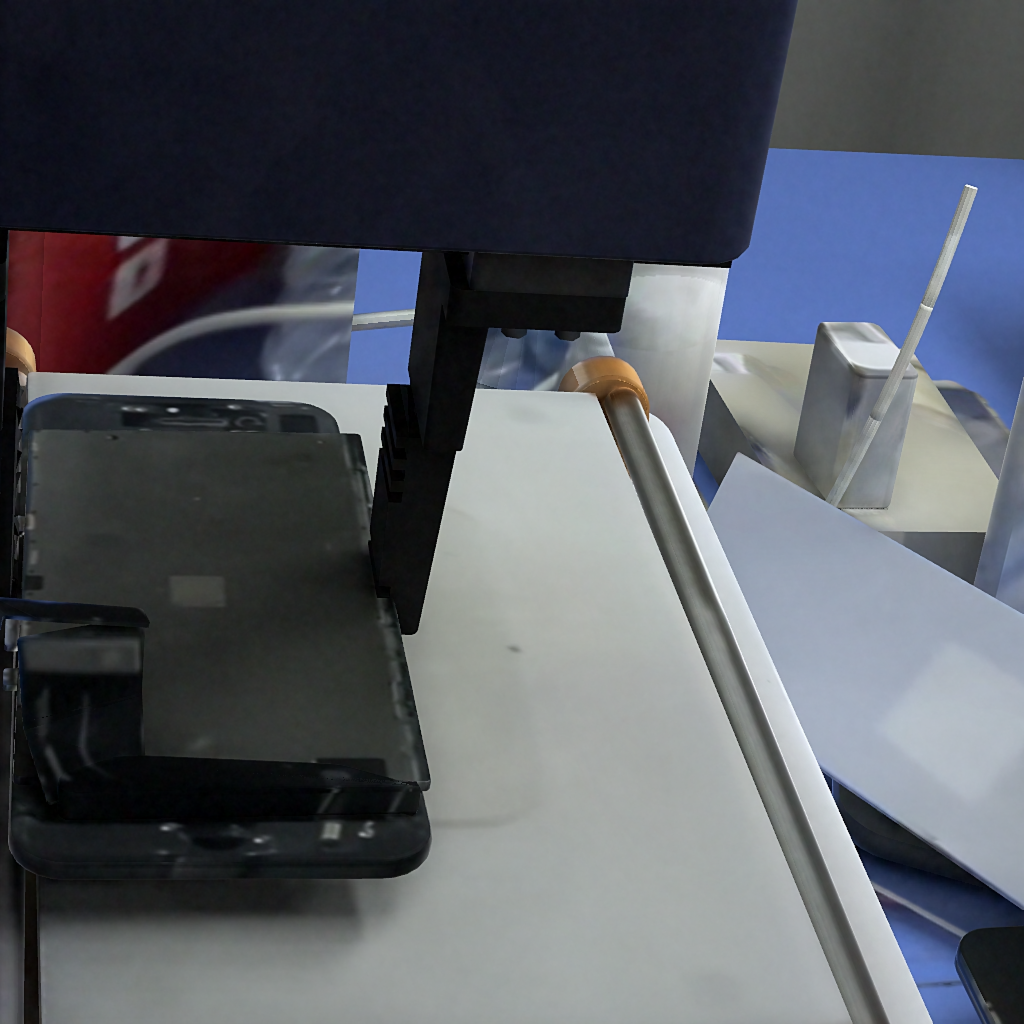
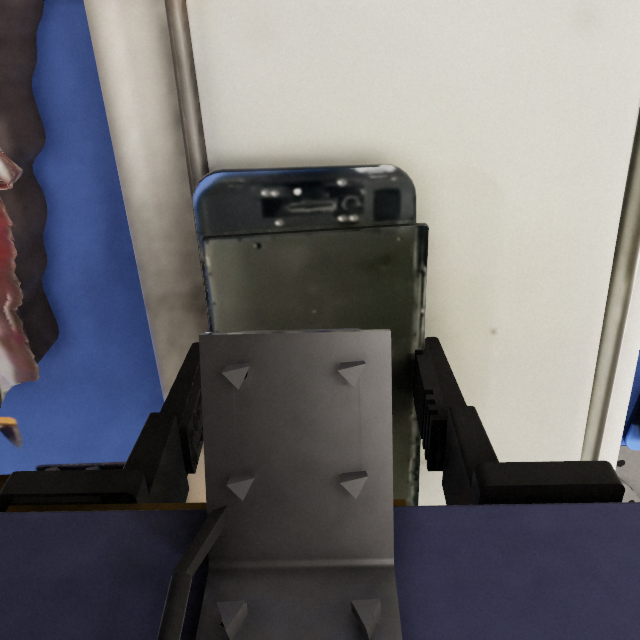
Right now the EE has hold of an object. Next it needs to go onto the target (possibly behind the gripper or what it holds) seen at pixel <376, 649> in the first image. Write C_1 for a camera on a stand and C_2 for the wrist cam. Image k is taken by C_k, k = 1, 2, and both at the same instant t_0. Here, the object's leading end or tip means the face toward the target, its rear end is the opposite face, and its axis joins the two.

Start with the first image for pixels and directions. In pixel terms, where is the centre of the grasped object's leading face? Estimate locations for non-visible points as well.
(199, 617)

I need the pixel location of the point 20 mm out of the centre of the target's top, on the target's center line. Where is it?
(387, 546)

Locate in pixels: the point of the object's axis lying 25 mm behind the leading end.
(209, 482)

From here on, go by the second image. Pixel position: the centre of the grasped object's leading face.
(316, 384)

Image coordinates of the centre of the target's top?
(415, 338)

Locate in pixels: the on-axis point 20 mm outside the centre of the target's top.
(424, 373)

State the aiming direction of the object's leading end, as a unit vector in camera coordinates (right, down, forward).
[0.01, -0.47, 0.88]

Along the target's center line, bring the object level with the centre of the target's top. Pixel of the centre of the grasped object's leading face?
(317, 365)

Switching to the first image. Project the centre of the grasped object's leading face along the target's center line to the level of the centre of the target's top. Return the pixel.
(195, 675)

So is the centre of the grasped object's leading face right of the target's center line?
no

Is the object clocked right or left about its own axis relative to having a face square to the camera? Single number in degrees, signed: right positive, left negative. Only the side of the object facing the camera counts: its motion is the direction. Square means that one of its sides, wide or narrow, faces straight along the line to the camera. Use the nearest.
5

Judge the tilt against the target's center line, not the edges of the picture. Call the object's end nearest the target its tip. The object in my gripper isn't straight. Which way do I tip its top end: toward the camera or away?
Away from the camera.

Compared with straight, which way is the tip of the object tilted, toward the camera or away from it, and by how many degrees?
Away from the camera, 2°

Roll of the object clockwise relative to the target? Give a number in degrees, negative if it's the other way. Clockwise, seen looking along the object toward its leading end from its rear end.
1

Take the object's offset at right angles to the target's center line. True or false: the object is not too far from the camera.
True

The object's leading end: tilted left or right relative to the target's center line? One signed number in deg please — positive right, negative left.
0
